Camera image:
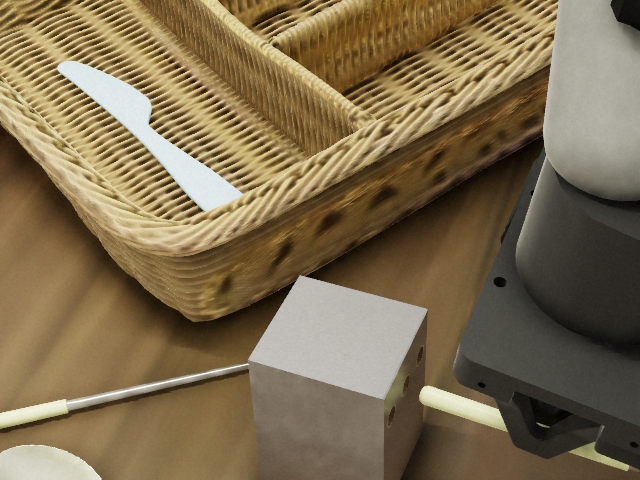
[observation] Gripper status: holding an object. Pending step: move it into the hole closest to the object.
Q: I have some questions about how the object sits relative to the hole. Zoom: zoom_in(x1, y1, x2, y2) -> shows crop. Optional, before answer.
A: zoom_in(360, 330, 490, 460)
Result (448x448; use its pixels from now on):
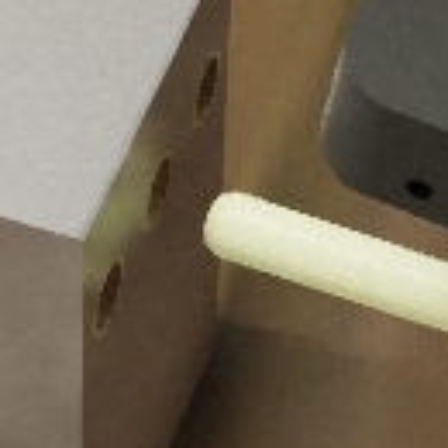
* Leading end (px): [208, 217]
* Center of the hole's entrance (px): [158, 190]
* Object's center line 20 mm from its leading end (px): [383, 276]
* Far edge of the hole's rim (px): [166, 192]
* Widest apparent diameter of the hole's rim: 73 px
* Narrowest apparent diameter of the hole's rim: 15 px
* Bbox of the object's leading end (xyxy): [198, 188, 219, 246]
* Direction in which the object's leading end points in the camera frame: [-0.92, -0.28, 0.26]
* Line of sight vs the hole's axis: 78°
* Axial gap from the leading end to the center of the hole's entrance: 6.4 mm
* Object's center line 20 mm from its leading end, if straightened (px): [384, 268]
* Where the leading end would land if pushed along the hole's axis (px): [153, 201]
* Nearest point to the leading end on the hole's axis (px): [214, 206]
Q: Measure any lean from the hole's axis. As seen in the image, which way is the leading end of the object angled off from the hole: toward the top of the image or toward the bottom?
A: top
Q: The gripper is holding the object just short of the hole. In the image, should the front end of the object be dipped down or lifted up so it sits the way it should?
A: down
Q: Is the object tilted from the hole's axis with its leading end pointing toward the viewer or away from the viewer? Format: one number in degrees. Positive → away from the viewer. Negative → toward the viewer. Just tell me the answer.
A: -3
